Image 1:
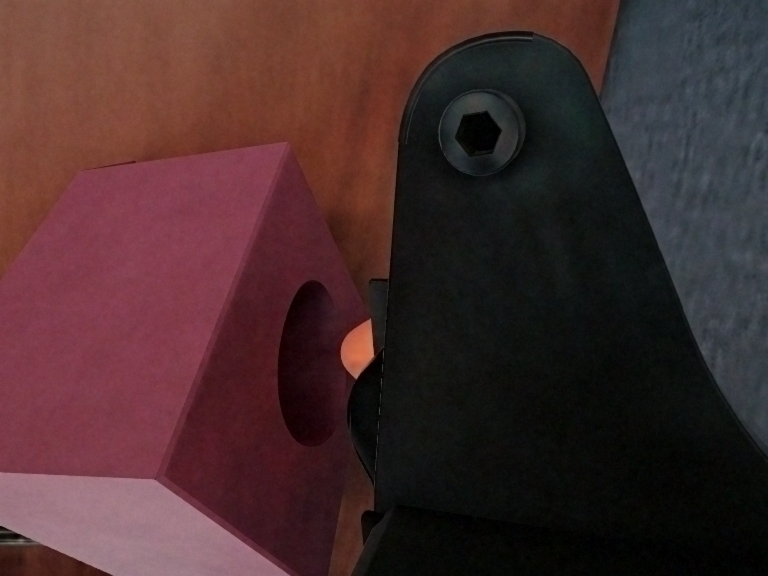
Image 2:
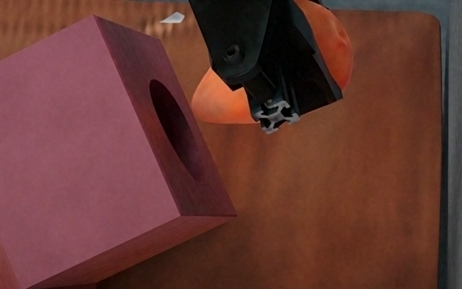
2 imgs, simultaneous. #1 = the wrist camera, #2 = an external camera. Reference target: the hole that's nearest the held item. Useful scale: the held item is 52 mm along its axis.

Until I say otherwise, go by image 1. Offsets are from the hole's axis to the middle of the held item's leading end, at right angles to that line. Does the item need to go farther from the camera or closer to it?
Farther from the camera, by 1.7 mm.
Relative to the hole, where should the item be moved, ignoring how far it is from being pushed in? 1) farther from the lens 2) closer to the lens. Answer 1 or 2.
1
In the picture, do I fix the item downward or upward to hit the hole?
Fix it downward in the picture.
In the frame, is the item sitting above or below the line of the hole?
Above
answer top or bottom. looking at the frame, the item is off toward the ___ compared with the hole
top
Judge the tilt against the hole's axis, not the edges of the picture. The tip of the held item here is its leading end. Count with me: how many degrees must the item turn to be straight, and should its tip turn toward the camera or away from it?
5 degrees, toward the camera.
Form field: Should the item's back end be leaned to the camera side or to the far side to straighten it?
The back end should be leaned 5° to the far side.
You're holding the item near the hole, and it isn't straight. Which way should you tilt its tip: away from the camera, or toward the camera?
toward
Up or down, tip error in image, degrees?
Up 5°
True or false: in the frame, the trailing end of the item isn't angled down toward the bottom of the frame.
False
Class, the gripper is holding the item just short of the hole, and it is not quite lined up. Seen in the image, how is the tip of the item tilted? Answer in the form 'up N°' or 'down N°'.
up 5°
